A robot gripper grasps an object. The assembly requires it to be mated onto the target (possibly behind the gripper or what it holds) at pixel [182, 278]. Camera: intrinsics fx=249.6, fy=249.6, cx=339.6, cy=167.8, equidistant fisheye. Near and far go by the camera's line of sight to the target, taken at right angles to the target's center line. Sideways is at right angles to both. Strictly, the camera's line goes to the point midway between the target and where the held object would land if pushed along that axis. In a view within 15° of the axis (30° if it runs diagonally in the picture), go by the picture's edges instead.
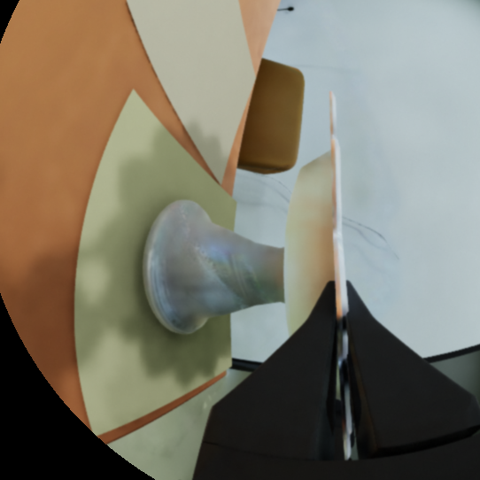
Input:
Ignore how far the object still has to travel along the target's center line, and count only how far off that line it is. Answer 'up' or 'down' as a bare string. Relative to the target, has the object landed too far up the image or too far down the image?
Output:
up
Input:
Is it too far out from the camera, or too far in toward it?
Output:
Too far in toward the camera, 11.7 mm.
